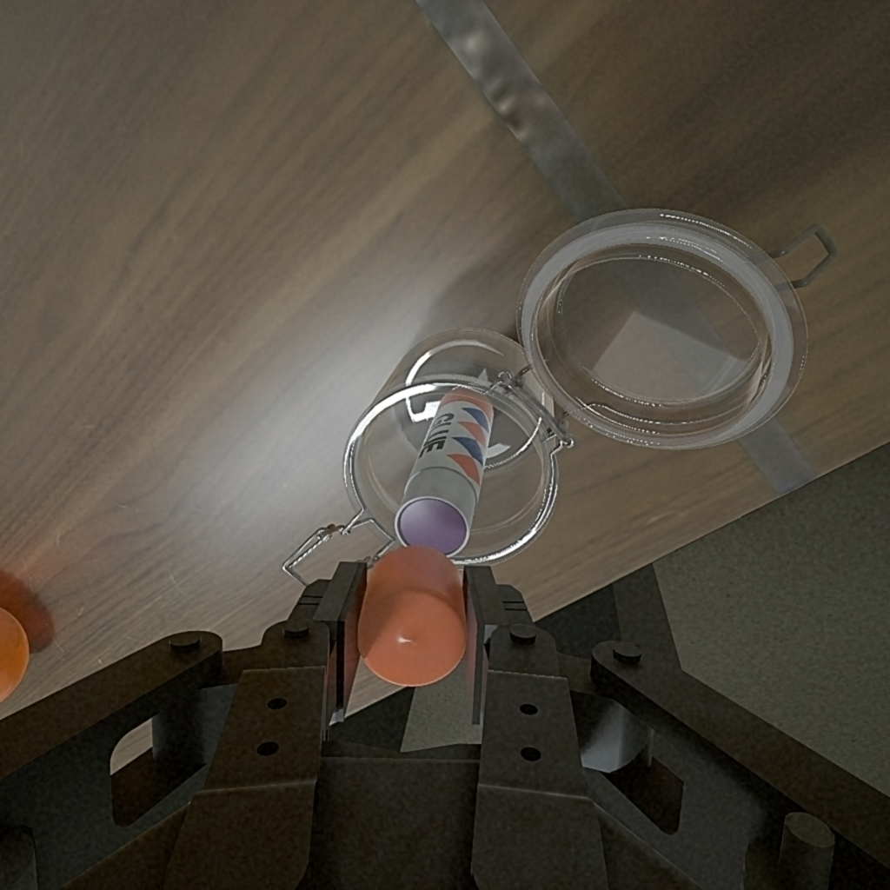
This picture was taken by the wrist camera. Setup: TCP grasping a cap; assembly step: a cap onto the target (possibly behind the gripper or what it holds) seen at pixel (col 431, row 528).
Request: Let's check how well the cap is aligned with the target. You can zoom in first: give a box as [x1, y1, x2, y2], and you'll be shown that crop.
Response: [260, 430, 550, 720]
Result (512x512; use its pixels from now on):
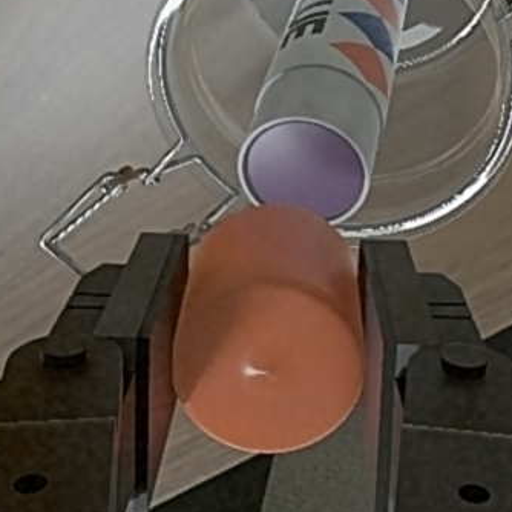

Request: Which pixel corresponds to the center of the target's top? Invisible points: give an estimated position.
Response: x=302, y=174

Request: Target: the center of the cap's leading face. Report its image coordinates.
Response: x=273, y=283

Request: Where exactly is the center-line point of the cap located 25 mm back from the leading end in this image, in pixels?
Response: x=268, y=371

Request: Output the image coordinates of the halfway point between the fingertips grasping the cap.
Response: x=271, y=316

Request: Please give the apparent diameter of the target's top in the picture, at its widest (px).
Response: 134 px

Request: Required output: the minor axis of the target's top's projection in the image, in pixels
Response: 109 px

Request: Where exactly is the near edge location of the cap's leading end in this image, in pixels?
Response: x=293, y=205

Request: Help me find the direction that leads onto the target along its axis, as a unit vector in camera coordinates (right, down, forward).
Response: [0.15, -0.44, 0.88]

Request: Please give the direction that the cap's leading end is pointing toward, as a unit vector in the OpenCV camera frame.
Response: [-0.02, -0.23, 0.97]

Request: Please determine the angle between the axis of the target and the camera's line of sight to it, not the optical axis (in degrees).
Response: 36°

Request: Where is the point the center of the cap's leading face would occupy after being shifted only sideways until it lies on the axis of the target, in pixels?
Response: x=270, y=283

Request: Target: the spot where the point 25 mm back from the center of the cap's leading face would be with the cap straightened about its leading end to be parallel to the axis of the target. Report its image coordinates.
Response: x=238, y=404

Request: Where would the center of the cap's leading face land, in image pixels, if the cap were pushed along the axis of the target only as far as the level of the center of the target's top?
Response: x=305, y=173

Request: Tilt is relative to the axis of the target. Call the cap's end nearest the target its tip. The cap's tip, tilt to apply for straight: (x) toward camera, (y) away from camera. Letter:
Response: x

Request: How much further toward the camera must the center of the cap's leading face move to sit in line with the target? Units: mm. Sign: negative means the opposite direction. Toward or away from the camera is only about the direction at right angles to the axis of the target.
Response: 0

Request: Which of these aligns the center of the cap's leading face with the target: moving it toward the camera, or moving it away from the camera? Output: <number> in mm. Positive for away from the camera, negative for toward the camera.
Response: 0
